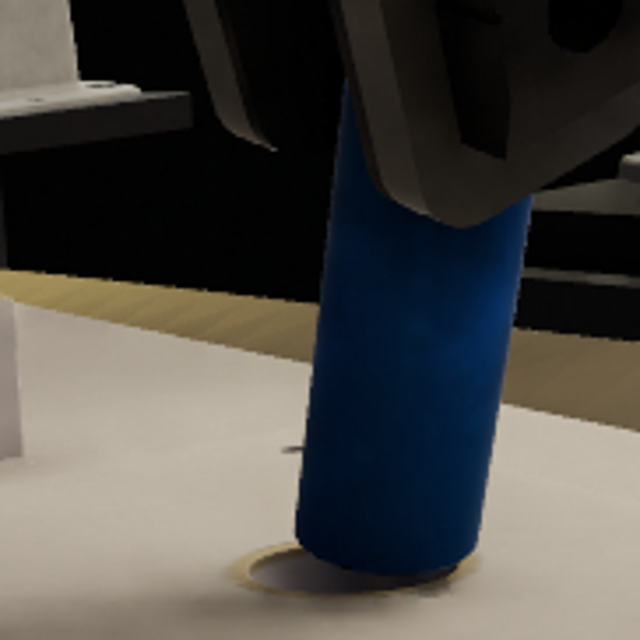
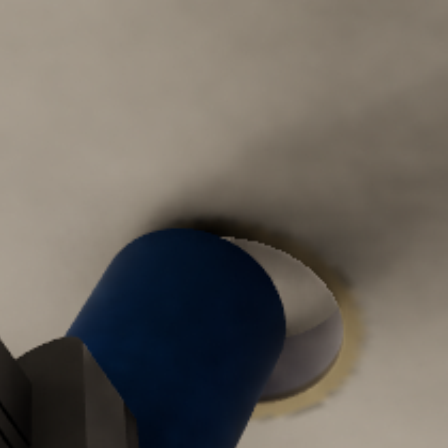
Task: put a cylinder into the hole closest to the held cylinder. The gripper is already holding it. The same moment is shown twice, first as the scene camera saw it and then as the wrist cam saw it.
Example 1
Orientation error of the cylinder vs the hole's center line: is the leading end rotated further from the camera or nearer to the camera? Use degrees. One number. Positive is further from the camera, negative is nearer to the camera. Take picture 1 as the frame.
9.3
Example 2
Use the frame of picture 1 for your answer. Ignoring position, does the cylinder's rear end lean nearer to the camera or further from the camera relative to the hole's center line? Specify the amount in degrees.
9.3 degrees nearer
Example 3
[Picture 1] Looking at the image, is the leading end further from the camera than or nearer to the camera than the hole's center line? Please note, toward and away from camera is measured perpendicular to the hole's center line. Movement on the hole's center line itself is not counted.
Nearer
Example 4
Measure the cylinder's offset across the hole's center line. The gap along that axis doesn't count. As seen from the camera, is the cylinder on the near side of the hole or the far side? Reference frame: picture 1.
near
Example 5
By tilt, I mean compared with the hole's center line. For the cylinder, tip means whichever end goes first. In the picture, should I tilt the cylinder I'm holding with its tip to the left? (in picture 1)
No
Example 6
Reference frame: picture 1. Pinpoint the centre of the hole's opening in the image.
(352, 565)
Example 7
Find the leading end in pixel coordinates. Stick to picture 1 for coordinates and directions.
(384, 542)
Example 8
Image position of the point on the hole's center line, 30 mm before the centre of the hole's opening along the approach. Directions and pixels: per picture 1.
(347, 205)
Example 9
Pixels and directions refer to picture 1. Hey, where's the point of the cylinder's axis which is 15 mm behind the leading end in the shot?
(407, 370)
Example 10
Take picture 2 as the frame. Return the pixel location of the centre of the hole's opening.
(232, 323)
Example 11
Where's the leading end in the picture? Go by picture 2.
(193, 310)
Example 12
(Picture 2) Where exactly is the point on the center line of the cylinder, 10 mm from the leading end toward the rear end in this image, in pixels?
(158, 376)
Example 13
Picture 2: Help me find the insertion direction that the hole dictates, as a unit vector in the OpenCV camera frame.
[0.22, -0.57, 0.79]
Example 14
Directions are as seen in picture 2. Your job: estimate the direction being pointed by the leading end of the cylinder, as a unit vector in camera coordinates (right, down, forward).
[0.35, -0.42, 0.84]
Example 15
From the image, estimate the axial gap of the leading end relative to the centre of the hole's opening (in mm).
2.8
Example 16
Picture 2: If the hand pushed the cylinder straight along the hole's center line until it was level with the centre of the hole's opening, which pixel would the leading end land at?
(198, 288)
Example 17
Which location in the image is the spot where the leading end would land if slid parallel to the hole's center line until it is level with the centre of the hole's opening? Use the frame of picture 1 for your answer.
(384, 574)
